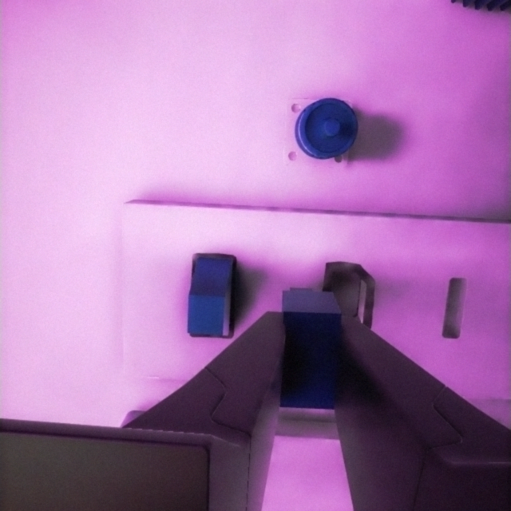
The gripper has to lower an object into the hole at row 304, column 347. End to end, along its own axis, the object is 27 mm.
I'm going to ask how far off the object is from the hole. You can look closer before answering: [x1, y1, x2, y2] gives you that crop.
[210, 210, 430, 430]
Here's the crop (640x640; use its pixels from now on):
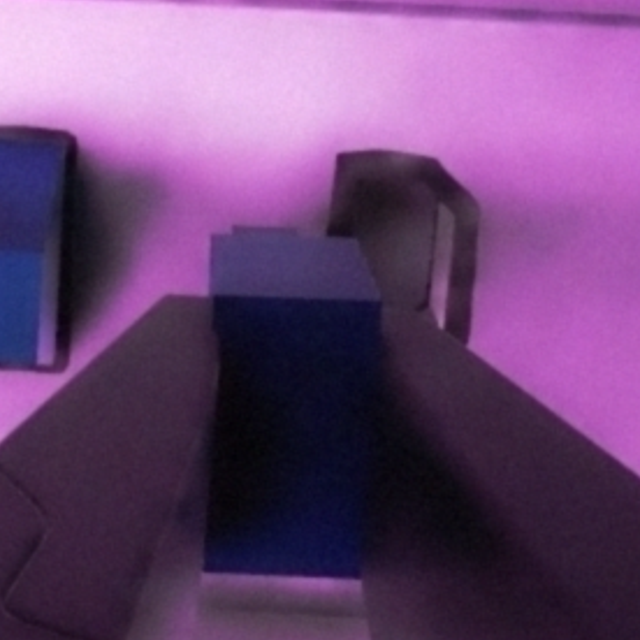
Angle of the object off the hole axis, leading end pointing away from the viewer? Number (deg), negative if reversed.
1
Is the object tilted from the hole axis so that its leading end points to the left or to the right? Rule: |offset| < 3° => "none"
none
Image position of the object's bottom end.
(271, 317)
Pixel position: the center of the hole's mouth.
(399, 274)
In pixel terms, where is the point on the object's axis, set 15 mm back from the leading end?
(280, 379)
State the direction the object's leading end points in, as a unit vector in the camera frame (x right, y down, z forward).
[0.04, -0.20, 0.98]
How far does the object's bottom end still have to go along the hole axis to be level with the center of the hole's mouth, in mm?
7.9 mm
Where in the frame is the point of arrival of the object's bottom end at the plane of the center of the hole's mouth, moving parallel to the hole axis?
(266, 288)
